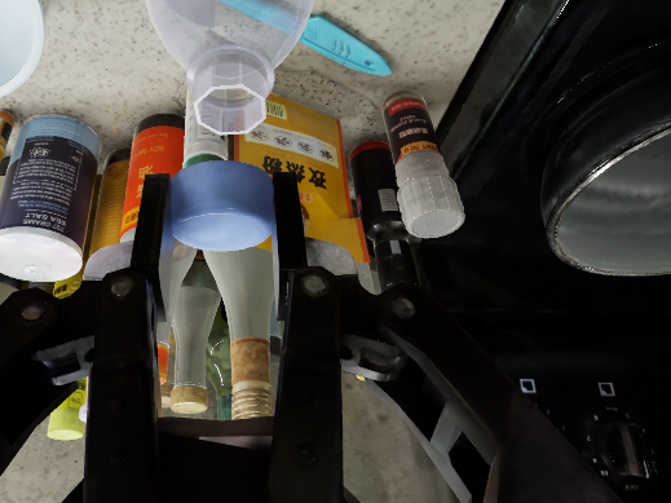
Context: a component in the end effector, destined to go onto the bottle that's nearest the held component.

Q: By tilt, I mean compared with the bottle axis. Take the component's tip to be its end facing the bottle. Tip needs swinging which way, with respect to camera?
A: Away from the camera.

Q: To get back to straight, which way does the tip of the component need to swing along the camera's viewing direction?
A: Away from the camera

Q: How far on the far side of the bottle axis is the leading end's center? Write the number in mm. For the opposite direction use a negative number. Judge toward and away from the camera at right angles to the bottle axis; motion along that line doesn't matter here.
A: -3.5

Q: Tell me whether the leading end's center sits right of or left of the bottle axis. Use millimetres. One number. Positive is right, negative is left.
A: -2.9

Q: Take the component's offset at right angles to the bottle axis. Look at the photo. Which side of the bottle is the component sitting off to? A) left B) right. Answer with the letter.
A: A

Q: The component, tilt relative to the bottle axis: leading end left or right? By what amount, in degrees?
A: 0°
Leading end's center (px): x=221, y=186
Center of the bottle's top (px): x=230, y=111
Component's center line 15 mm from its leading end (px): x=222, y=231
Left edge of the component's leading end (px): x=169, y=187
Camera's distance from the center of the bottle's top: 19.9 cm
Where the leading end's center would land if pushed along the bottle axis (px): x=222, y=104
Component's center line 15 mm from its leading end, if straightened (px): x=221, y=228
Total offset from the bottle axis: 4.5 mm
